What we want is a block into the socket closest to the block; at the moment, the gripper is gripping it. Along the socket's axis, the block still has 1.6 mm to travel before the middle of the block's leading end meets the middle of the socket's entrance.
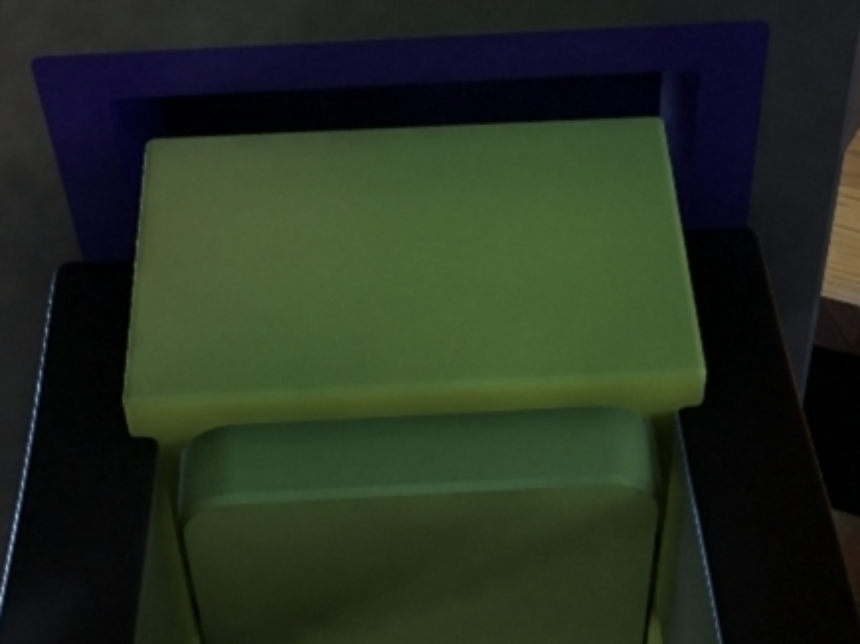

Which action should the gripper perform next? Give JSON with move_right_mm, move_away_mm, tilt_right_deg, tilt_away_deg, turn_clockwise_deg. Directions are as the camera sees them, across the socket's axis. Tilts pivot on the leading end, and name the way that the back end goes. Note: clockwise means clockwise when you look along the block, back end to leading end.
{"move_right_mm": 0.4, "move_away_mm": 0.1, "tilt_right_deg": -1, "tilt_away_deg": 1, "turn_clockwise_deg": -1}
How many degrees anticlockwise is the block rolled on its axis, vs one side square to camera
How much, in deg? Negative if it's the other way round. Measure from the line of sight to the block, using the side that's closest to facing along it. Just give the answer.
0
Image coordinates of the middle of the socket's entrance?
(418, 265)
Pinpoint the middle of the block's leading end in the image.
(412, 284)
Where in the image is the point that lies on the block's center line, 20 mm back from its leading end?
(423, 555)
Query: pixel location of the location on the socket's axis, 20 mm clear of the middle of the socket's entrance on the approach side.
(426, 532)
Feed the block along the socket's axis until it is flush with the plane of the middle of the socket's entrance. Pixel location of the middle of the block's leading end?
(411, 265)
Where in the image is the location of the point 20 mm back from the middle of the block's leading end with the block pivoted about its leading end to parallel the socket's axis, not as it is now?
(419, 557)
